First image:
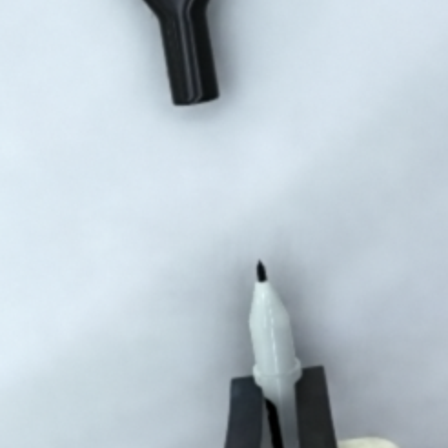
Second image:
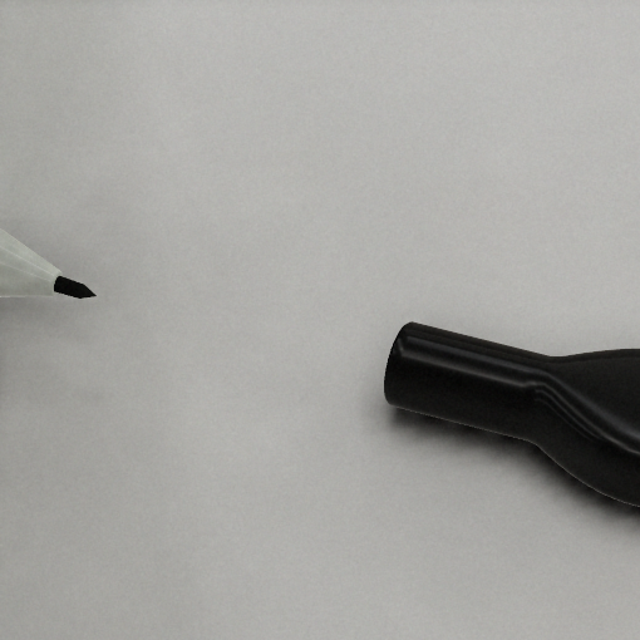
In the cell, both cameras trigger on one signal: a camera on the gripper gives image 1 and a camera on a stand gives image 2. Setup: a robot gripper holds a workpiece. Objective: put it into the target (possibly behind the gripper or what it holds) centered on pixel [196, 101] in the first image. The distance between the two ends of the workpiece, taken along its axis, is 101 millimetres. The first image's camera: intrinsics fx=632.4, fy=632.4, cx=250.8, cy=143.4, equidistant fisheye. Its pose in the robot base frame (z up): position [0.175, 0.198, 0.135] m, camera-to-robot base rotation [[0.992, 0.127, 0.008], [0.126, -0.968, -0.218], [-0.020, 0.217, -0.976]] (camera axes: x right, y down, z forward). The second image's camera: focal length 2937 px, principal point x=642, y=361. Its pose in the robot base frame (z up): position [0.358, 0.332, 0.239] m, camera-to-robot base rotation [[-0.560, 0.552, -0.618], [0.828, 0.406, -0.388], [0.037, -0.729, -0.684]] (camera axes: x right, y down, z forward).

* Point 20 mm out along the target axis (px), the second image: x=240, y=323
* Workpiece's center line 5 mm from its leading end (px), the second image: x=57, y=283
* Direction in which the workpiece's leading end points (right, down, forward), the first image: [-0.16, -0.98, -0.14]

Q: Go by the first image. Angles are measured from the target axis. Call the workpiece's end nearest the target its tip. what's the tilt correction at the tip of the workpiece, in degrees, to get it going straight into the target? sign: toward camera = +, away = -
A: +5°

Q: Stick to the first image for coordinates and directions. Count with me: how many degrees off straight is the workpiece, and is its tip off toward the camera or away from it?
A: 5 degrees, away from the camera.

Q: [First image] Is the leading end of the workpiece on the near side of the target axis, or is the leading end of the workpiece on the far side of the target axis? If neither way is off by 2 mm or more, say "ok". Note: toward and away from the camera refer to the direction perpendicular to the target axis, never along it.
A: Near side
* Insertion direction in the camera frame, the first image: [-0.15, -0.96, -0.22]
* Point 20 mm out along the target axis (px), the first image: x=212, y=192
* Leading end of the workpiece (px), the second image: x=97, y=296

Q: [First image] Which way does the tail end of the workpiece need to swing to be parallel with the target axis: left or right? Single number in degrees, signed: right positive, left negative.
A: 0

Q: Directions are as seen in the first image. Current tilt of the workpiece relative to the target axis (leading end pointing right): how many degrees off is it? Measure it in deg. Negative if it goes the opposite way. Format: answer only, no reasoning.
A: 0
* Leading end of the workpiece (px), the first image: x=259, y=258
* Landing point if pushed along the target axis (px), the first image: x=233, y=100
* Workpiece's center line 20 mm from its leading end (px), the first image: x=272, y=343

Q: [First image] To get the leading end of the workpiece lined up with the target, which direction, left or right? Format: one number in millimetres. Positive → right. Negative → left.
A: -7.3
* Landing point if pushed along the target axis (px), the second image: x=371, y=365
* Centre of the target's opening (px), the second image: x=399, y=363

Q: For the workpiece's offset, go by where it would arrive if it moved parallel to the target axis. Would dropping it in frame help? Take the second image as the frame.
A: No

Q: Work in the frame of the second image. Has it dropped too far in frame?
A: Yes
